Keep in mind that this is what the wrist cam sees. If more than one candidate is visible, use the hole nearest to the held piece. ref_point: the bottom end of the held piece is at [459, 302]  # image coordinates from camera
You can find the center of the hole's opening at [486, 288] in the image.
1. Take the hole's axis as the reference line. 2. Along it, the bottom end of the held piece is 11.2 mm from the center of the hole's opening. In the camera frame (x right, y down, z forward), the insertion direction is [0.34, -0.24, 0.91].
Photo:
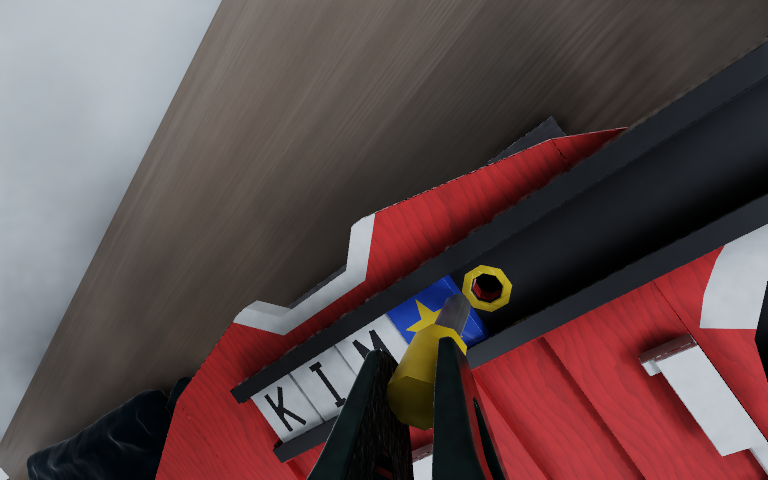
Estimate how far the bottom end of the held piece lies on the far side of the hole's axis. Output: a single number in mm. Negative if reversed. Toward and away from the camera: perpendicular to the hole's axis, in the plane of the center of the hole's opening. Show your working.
Leading end at [459, 302], hole at [486, 288]
Gap along the axis ≈ 11.2 mm
Pushed straight in, it lands at [464, 291]
Its miss has a component of 11.2 px away from the camera
Scale that way ≈ 2.38 px/mm
Offset = 11.2 / 2.38 = 4.7 mm
Answer: 4.7
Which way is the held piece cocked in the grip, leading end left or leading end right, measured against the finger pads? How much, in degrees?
7° right
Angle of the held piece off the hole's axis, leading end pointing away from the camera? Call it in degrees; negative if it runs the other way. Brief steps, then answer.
If it were straight, the held piece would be seen about 24° from end-on
It's seen about 31° from end-on
Its back end leans 31 - 24 = 7° away from the camera, so its leading end points toward the camera
Answer: -7
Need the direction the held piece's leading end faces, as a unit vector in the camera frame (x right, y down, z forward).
[0.36, -0.34, 0.87]
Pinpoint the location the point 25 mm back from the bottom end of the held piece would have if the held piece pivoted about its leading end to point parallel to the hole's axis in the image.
[445, 331]
